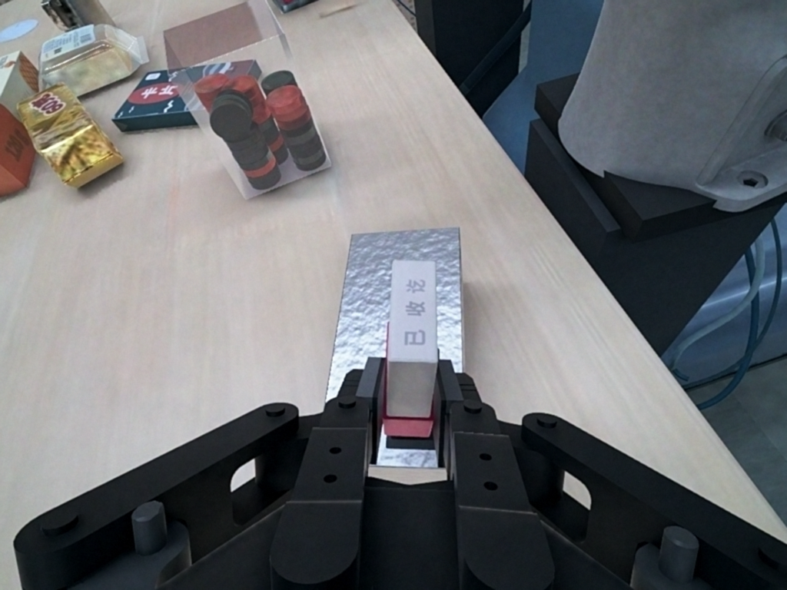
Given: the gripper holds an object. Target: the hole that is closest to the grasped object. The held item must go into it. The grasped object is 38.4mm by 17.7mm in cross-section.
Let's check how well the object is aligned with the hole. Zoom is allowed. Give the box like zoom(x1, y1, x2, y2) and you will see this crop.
zoom(260, 210, 540, 490)
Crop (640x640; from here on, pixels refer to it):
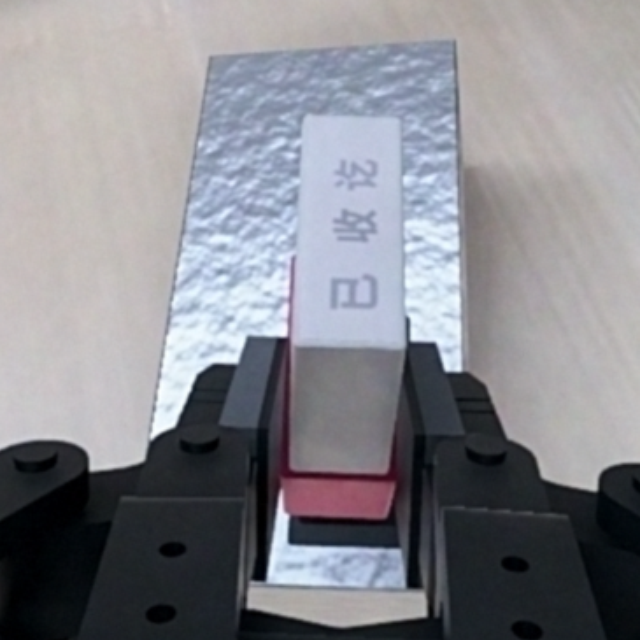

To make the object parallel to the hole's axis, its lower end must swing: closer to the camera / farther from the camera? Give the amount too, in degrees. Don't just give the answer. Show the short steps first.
Lower end at (337, 408)
50 mm back along its center line: (346, 279)
If it were straight, that would be at (285, 273)
The difference has a component of 24.2 px closer to the camera
At about 6.34 px/mm, that's 24.2 / 6.34 = 3.8 mm
Its top leans asin(3.8 / 50) = 4° that way, so its lower end points farther from the camera
Answer: 4° closer

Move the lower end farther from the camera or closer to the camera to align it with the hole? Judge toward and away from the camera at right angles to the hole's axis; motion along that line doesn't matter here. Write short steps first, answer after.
Lower end at (337, 408), hole at (352, 423)
Gap along the axis ≈ 21.7 mm
Pushed straight in, it lands at (352, 448)
Its miss has a component of 23.4 px closer to the camera
Scale that way ≈ 4.82 px/mm
Offset = 23.4 / 4.82 = 4.9 mm
Answer: Farther

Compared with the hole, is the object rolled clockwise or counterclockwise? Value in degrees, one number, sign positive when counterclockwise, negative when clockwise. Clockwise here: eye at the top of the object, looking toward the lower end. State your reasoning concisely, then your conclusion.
Across its lower end, its midline runs from (288, 406) to (386, 409)
Matched to the hole, that would run from (288, 405) to (386, 411)
So it's rolled about 2° counterclockwise
Answer: 2

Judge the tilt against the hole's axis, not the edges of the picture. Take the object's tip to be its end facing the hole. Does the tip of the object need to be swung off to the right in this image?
Yes.

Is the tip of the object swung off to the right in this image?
No.
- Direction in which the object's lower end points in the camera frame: [0.00, 0.54, 0.84]
